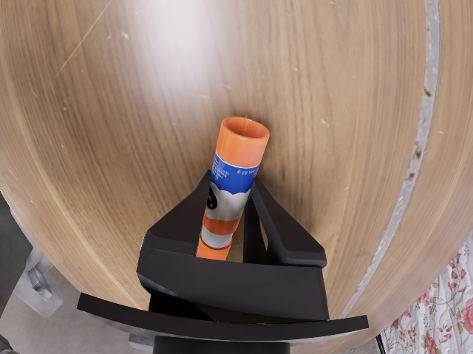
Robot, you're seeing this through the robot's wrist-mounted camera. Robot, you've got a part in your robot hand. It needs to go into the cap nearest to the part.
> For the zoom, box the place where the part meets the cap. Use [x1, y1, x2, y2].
[120, 110, 290, 280]
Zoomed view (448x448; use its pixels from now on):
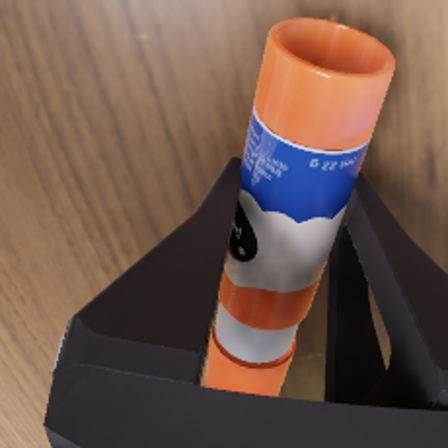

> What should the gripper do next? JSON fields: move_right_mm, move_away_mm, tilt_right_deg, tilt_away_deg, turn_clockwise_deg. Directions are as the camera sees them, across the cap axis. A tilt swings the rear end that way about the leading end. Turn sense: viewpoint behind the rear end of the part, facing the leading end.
{"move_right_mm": 0.4, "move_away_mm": 4.3, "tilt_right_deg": -1, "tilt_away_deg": 5, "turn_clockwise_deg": 0}
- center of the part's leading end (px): (254, 330)
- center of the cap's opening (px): (254, 336)
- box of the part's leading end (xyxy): [215, 300, 293, 363]
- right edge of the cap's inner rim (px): (293, 345)
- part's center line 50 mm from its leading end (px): (287, 211)
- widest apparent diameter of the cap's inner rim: 79 px
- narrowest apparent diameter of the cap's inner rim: 58 px
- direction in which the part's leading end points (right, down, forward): [-0.22, 0.77, 0.60]
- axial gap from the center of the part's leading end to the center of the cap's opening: 7.2 mm
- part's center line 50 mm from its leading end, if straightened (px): (288, 199)
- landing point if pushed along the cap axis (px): (250, 345)
